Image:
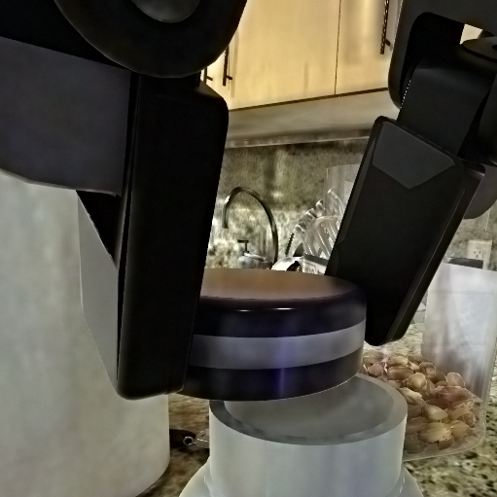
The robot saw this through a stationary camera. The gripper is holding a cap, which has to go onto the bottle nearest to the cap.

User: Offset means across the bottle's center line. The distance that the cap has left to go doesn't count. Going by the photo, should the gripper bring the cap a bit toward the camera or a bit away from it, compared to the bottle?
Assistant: A bit toward the camera, 4.7 mm.

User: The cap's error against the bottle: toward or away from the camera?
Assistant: Away

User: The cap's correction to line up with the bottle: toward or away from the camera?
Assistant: Toward

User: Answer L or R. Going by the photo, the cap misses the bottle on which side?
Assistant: L

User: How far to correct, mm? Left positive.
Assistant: -10.4 mm
